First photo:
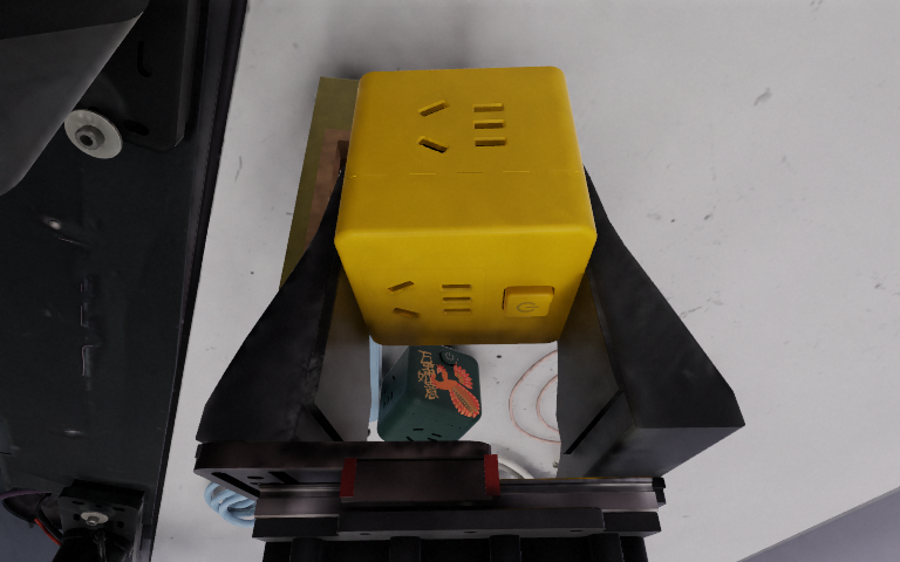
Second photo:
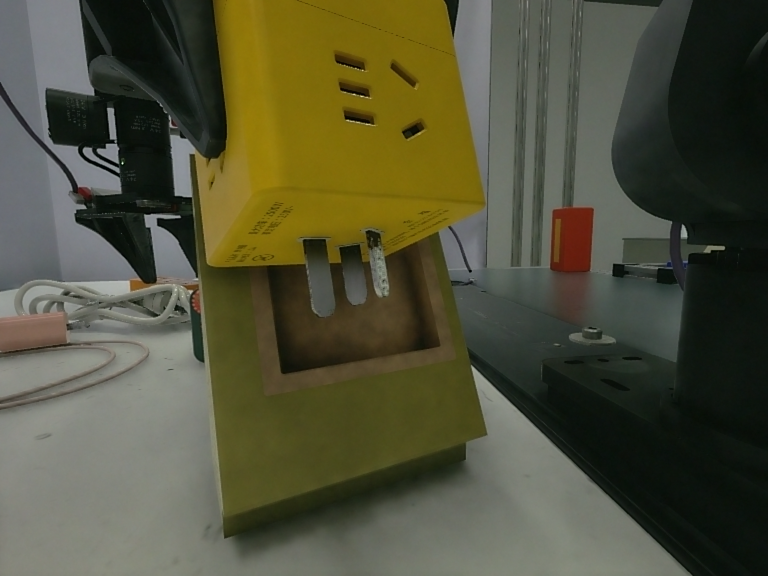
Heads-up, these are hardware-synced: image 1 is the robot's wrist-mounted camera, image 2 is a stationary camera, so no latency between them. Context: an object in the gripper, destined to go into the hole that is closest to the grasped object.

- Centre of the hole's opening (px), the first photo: [407, 205]
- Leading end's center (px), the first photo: [464, 270]
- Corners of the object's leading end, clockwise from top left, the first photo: [390, 208], [537, 205], [555, 345], [378, 347]
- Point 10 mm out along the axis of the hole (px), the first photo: [408, 190]
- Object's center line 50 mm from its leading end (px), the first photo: [463, 167]
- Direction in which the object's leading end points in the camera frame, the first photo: [0.03, 0.53, 0.85]
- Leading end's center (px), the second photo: [288, 182]
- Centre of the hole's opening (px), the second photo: [353, 278]
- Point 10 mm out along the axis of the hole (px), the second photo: [363, 270]
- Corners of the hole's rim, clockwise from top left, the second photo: [258, 204], [409, 206], [441, 346], [281, 374]
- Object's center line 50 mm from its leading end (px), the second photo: [358, 98]
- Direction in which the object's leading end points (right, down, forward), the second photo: [-0.53, 0.19, 0.82]
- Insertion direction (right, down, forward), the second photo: [-0.40, 0.28, 0.87]
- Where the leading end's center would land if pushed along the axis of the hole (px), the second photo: [283, 197]
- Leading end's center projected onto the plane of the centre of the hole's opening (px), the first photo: [461, 283]
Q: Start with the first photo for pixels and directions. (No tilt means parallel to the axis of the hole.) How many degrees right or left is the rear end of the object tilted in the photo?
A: 8.0° left.
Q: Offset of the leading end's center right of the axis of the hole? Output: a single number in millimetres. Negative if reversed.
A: 24.2
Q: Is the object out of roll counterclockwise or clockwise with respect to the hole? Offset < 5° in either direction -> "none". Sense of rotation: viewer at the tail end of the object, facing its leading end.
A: none
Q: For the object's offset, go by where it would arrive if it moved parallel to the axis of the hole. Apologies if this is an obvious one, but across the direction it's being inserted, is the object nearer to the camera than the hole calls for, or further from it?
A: nearer
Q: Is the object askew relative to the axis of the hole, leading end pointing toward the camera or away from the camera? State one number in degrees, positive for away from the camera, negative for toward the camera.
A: -5.5
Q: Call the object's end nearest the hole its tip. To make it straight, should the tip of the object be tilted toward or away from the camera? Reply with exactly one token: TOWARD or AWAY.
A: AWAY
